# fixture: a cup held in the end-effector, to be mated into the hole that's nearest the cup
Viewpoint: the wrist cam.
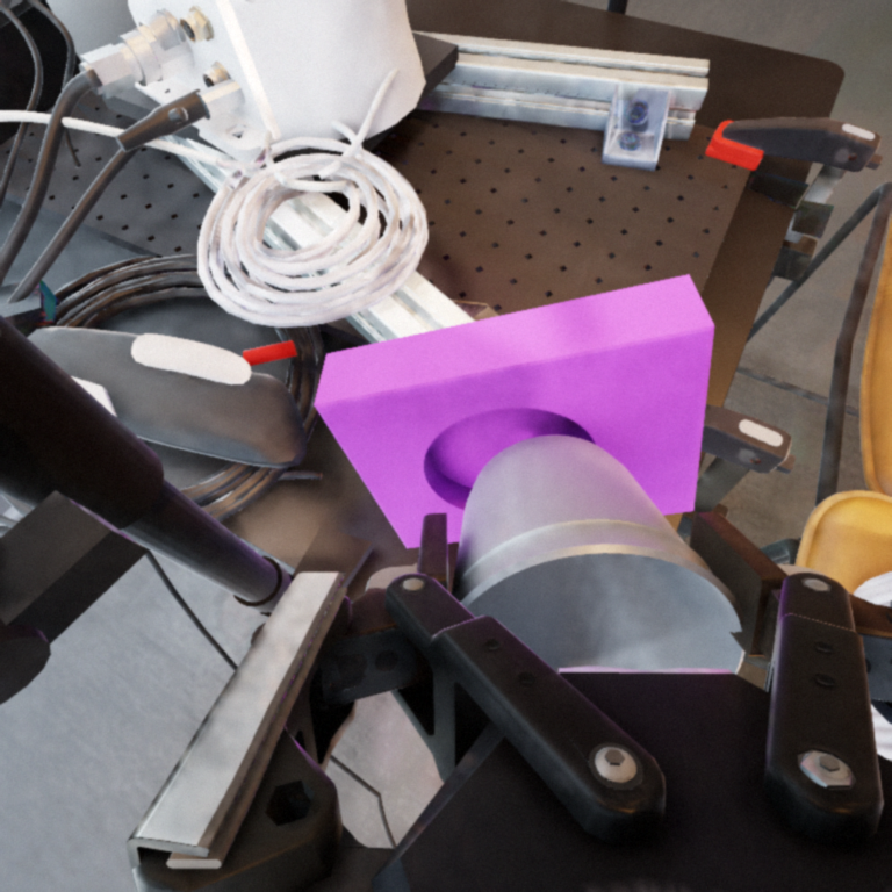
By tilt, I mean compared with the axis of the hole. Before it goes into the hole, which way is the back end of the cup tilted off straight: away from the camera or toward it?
The back end is tilted 19.1° toward the camera.
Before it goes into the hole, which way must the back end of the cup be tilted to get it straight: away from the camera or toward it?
The back end must be tilted 19.1° away from the camera.
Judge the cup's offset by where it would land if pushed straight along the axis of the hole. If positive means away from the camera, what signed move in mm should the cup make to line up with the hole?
-5.9 mm
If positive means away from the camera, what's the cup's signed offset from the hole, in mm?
+5.9 mm
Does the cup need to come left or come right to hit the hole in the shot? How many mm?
Left, 12.5 mm
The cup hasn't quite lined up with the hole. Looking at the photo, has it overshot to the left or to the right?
It has overshot to the right.
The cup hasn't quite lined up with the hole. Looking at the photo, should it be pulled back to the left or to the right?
It should be pulled back to the left.
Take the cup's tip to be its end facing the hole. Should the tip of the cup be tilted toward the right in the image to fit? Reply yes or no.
yes
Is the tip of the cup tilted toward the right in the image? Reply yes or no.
no
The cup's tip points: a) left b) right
a
